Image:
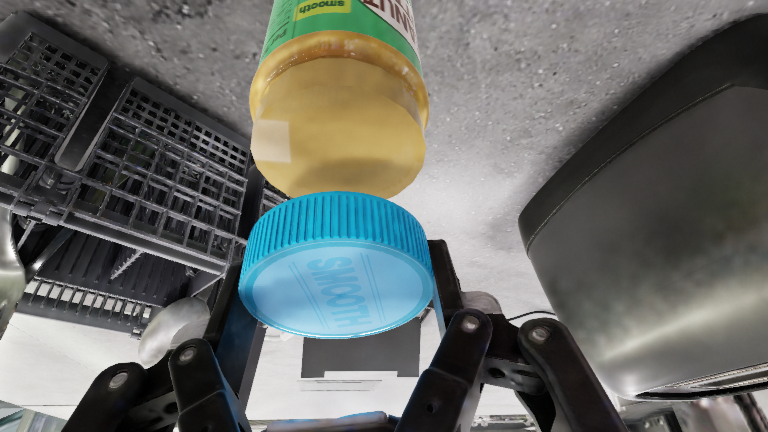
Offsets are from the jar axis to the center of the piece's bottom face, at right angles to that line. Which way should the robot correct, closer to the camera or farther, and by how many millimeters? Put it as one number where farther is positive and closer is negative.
-28.0 mm
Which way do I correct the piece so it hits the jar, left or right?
left
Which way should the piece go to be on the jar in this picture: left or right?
left
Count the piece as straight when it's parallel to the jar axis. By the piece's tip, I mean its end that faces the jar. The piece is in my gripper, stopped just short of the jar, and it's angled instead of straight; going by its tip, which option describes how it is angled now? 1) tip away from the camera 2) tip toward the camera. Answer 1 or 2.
1
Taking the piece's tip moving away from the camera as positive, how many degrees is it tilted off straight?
7°
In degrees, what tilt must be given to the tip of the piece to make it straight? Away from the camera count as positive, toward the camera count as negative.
-7°
